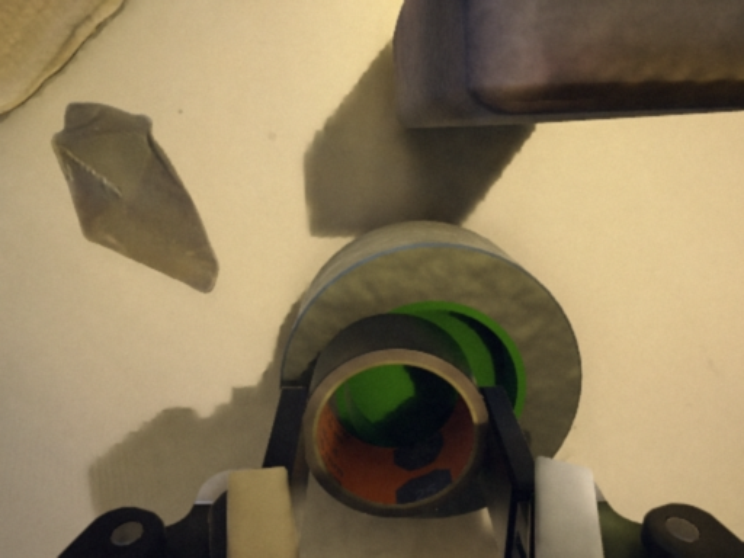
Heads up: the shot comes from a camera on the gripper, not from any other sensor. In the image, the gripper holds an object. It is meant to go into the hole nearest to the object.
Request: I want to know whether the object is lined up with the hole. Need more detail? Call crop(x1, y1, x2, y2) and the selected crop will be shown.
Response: crop(120, 108, 570, 558)
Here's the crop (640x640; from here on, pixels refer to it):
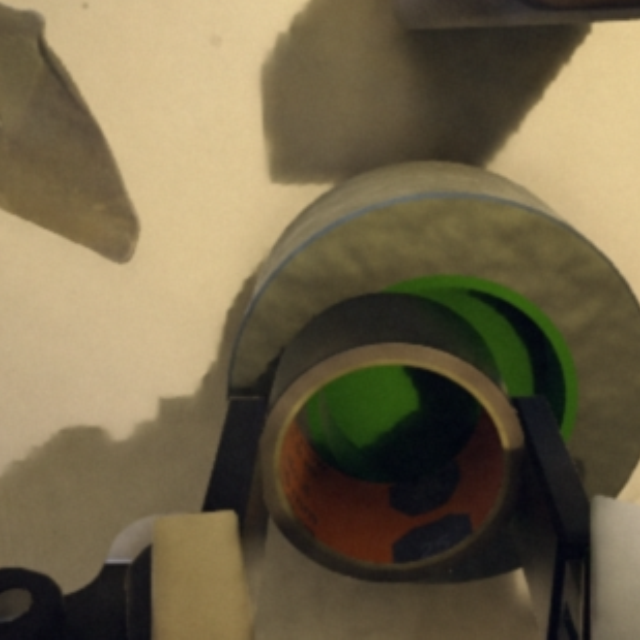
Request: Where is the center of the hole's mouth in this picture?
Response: (442, 404)
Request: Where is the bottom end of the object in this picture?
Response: (387, 399)
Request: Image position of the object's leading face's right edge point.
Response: (501, 380)
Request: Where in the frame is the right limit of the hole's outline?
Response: (565, 382)
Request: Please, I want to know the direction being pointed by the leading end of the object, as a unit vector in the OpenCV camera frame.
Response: [0.00, -0.26, 0.96]
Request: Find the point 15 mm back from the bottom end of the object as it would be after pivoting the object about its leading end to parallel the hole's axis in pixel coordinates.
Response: (391, 437)
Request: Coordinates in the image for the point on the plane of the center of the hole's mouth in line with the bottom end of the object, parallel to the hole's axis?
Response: (386, 392)
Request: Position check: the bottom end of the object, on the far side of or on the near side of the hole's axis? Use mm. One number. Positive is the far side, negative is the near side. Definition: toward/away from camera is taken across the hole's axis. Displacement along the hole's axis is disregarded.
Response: -4.7
